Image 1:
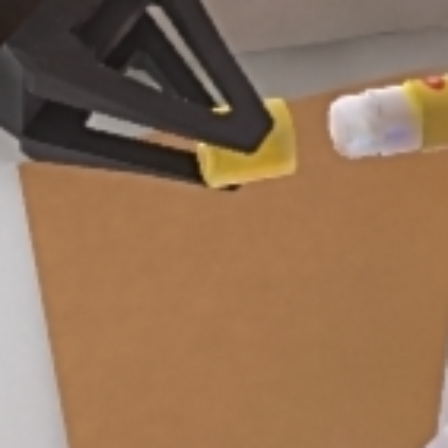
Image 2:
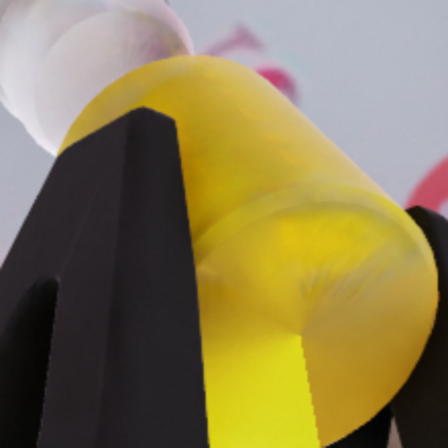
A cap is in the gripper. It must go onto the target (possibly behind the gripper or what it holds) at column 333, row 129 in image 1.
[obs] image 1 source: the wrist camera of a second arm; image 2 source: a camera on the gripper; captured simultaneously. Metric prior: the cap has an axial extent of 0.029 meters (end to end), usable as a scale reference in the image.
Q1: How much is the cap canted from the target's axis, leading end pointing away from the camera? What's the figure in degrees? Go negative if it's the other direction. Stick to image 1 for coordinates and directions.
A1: 0
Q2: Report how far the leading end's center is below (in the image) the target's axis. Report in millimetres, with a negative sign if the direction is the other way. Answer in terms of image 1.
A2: -1
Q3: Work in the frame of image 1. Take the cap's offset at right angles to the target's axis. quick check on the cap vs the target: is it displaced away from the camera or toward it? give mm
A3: away from the camera, 2 mm
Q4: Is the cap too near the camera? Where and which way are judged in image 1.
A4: No
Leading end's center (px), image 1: (285, 135)
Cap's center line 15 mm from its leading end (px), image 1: (243, 142)
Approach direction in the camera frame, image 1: [0.97, -0.11, 0.23]
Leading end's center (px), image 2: (178, 179)
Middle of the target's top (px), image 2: (119, 94)
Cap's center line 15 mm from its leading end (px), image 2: (235, 252)
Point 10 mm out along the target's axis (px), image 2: (148, 133)
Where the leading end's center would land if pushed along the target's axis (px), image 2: (126, 110)
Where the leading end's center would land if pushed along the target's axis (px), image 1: (331, 128)
